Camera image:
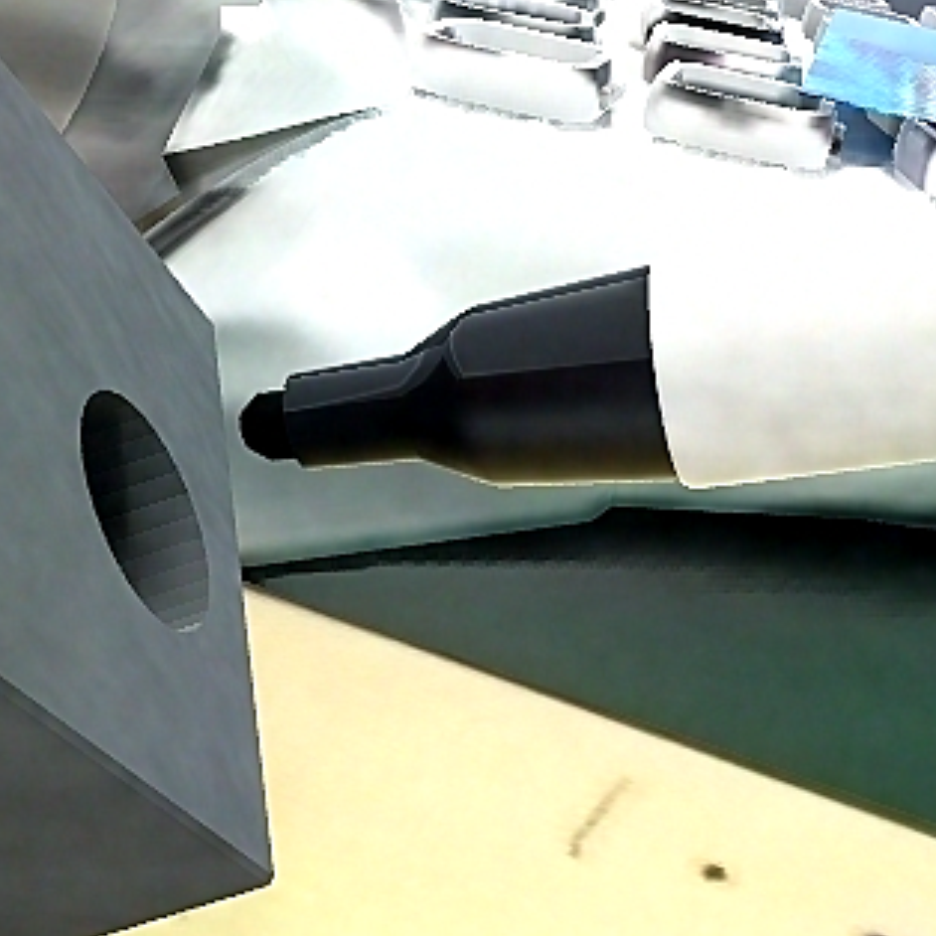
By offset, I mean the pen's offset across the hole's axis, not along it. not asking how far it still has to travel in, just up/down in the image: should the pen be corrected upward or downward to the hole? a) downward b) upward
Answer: a
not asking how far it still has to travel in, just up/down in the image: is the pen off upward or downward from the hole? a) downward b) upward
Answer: b
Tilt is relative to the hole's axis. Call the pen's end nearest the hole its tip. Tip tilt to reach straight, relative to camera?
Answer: 3° toward the camera.
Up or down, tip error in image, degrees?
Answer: Up 10°
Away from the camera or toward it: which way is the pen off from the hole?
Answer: away
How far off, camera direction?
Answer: 1.0 mm too far from the camera.
